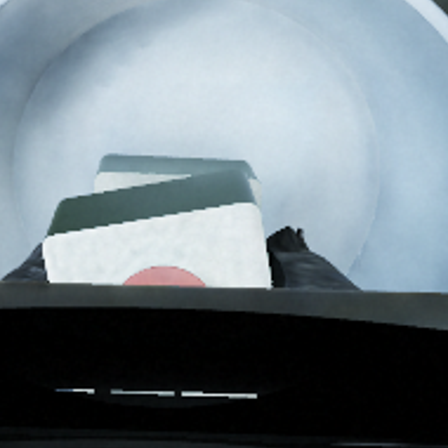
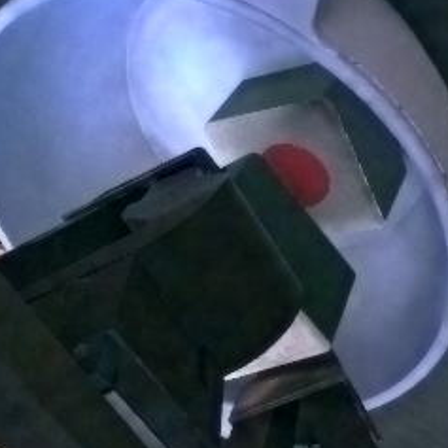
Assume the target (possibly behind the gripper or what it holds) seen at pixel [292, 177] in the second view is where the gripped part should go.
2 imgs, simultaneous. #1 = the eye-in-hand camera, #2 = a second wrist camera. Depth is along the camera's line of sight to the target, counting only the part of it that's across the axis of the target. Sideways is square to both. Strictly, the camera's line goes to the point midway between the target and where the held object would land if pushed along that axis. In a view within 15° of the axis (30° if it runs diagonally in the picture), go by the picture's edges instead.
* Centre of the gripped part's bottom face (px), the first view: [166, 268]
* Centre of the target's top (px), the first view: [174, 255]
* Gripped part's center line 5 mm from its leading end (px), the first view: [166, 278]
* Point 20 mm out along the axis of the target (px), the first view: [177, 285]
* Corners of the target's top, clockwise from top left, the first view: [93, 171], [263, 179], [253, 337], [87, 330]
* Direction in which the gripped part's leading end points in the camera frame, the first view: [0.01, -0.21, 0.98]
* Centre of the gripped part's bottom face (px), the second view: [250, 240]
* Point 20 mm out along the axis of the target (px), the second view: [259, 229]
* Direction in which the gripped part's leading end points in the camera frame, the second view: [0.30, -0.60, 0.75]
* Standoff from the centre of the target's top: 20 mm
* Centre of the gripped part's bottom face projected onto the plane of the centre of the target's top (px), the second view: [284, 187]
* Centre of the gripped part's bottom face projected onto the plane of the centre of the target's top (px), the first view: [164, 239]
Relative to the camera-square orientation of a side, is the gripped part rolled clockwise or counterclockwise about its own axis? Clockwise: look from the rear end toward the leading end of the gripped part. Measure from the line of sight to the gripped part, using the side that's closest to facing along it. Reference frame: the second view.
Clockwise
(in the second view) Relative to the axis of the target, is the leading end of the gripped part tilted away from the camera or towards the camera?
Away
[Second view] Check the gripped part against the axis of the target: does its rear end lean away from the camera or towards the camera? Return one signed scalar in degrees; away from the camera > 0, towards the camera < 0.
-3
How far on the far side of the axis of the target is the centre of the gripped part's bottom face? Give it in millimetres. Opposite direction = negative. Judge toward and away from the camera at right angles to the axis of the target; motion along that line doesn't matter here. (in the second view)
4
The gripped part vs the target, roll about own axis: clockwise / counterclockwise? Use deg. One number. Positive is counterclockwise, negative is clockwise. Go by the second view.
13
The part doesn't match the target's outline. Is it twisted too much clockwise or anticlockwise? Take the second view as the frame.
anticlockwise
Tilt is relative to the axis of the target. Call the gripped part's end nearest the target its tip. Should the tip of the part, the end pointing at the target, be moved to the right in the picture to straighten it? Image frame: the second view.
Yes
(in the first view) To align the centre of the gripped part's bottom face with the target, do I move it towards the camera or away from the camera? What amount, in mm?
4 mm away
